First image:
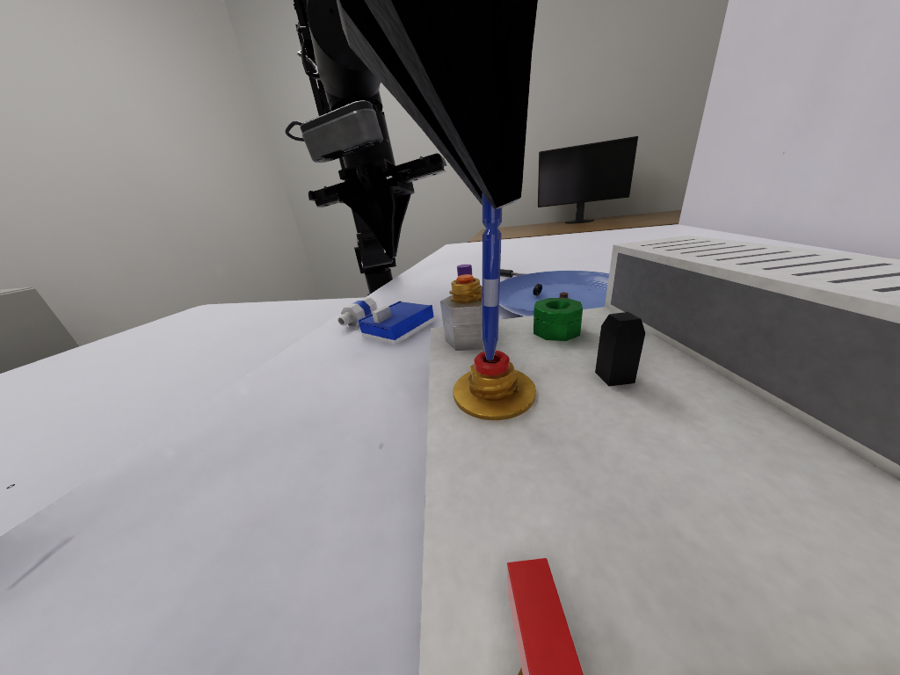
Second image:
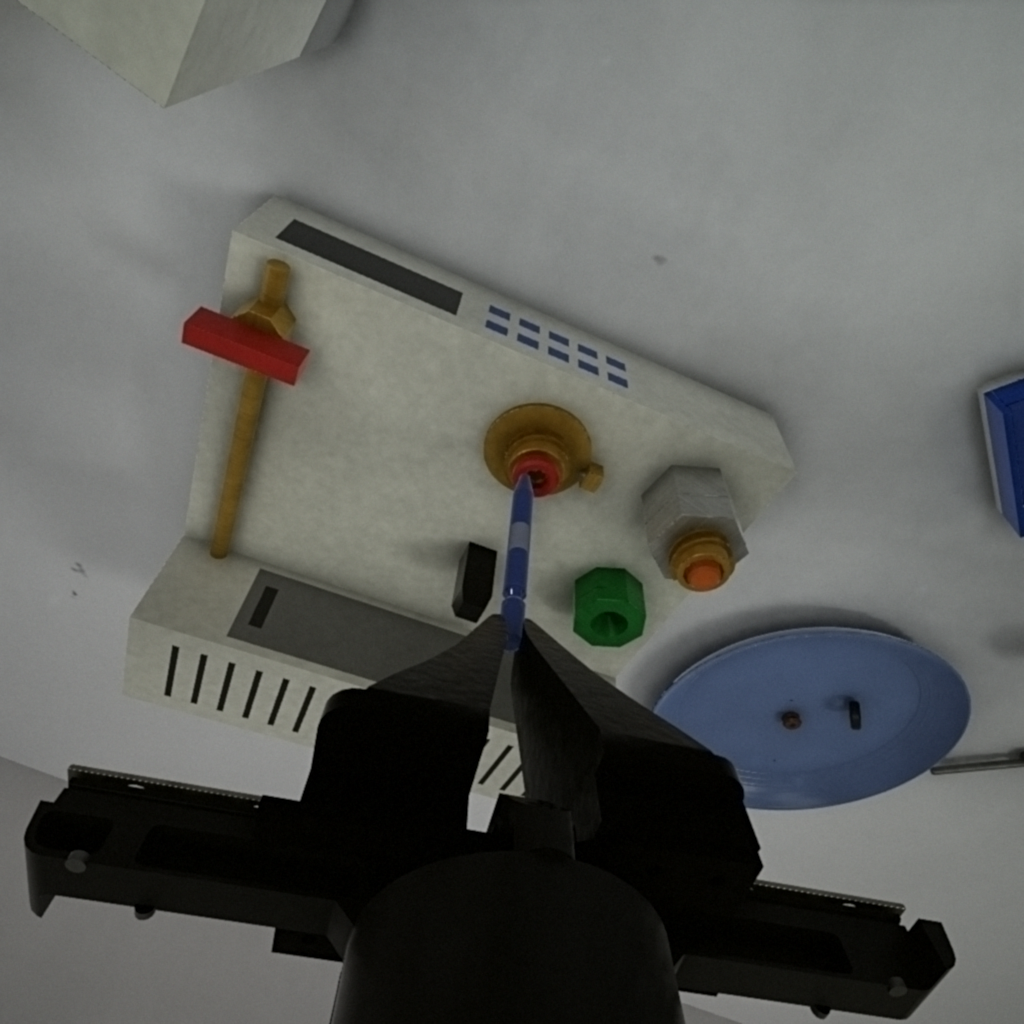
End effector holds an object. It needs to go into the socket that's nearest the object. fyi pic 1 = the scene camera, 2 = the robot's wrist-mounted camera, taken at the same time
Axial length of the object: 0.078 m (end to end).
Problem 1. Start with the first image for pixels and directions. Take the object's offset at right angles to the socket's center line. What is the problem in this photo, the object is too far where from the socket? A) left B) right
A
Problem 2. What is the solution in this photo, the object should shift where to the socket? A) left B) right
B
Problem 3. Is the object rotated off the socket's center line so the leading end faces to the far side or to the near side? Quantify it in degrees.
1.7 degrees to the near side
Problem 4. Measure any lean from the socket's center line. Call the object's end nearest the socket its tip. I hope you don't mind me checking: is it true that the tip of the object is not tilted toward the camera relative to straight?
No
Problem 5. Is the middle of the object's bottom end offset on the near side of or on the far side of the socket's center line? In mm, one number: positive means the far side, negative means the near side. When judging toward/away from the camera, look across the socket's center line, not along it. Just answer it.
-5.3
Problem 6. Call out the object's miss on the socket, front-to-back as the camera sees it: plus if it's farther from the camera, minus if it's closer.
-5.3 mm
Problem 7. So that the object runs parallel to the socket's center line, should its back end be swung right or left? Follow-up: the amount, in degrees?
3.7 degrees left
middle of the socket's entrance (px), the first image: (491,357)
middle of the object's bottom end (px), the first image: (489,359)
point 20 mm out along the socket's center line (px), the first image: (489,321)
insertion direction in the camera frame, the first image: [0.11, 0.90, 0.43]
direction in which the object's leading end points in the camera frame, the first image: [0.04, 0.91, 0.41]
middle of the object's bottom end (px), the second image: (524,476)
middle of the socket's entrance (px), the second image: (535,481)
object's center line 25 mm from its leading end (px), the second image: (520,522)
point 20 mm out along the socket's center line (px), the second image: (533,514)
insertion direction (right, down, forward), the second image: [0.06, -0.63, 0.77]
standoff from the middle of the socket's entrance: 2.2 mm
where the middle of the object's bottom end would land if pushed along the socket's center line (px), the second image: (525,473)
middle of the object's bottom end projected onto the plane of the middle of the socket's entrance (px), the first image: (489,362)
